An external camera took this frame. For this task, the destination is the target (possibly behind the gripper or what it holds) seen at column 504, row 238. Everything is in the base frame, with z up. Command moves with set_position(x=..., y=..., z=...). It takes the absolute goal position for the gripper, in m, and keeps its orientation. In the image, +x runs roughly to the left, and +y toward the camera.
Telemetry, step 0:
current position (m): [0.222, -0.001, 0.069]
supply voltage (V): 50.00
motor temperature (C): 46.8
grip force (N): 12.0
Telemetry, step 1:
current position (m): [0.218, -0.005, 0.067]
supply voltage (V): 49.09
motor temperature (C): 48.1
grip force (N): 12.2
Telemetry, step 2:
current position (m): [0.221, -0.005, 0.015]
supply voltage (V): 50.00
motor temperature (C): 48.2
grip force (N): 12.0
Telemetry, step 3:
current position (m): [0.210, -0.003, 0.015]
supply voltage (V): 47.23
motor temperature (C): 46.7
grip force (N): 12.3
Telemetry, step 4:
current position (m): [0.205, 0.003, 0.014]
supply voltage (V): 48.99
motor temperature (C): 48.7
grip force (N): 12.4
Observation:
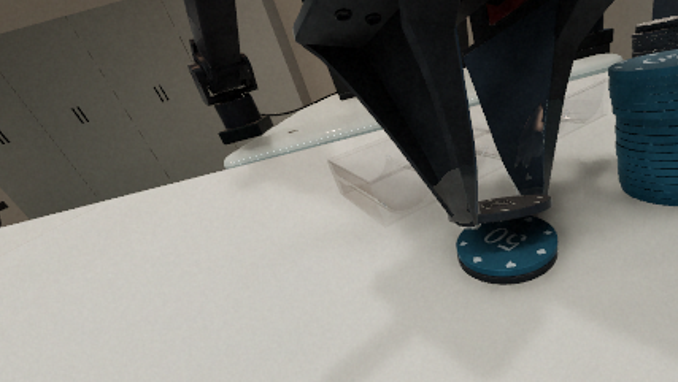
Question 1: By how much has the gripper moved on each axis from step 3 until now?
[-0.005, 0.006, -0.001]

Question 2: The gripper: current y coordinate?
0.003

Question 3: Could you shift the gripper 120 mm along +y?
set_position(x=0.205, y=0.123, z=0.014)

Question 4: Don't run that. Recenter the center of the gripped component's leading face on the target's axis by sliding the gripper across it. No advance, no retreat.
set_position(x=0.204, y=0.004, z=0.014)
